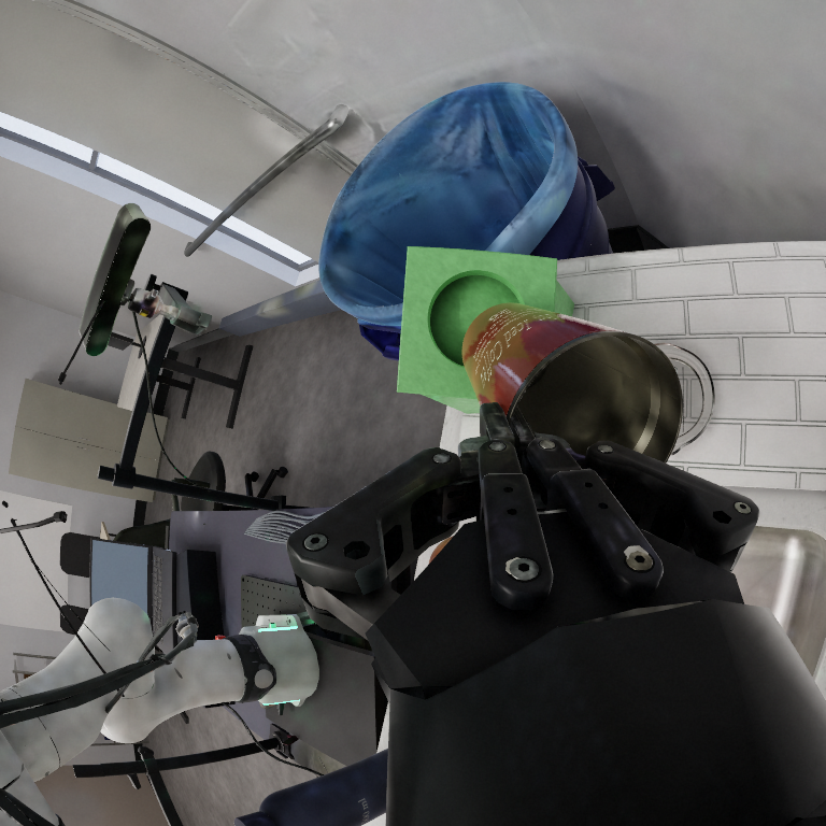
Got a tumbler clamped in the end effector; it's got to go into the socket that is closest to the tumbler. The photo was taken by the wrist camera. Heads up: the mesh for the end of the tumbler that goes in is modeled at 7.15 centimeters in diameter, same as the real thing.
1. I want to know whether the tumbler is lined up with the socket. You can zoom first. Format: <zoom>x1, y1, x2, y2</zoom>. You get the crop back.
<zoom>360, 220, 630, 490</zoom>
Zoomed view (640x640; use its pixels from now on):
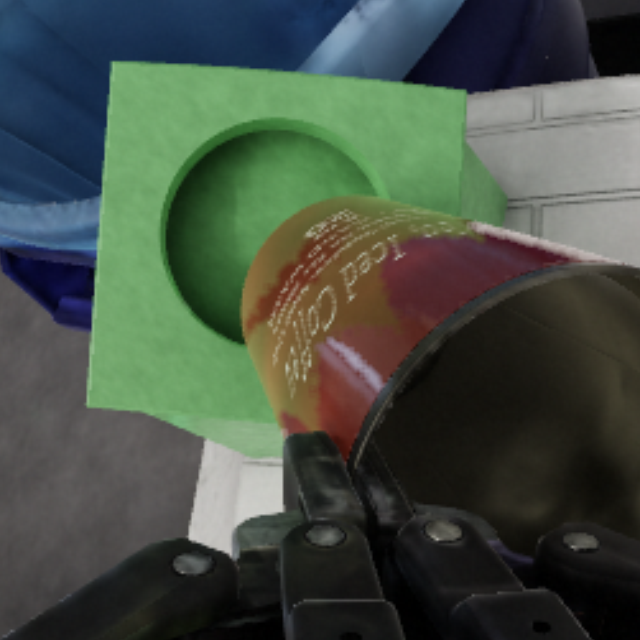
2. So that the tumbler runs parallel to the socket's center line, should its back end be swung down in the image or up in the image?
up
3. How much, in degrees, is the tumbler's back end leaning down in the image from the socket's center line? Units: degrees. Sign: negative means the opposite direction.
14
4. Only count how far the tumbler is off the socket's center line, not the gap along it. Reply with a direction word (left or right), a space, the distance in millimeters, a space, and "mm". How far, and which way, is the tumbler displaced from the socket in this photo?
right 22 mm
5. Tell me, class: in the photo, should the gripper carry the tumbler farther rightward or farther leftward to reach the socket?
It should carry it farther leftward.
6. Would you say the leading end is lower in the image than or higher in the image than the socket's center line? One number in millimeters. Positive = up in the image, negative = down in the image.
-23
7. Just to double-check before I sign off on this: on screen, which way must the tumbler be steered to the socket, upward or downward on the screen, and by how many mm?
Upward, 23 mm
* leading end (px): (351, 306)
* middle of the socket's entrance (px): (278, 234)
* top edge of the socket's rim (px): (277, 117)
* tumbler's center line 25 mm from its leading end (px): (376, 328)
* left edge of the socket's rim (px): (159, 234)
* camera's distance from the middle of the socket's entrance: 31.2 cm
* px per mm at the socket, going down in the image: 3.1
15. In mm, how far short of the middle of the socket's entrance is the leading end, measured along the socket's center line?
Hard to tell from nearly end-on: roughly 7 to 39 mm. A look from the side would help.
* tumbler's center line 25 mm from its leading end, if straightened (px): (359, 306)
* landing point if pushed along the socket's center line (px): (346, 306)
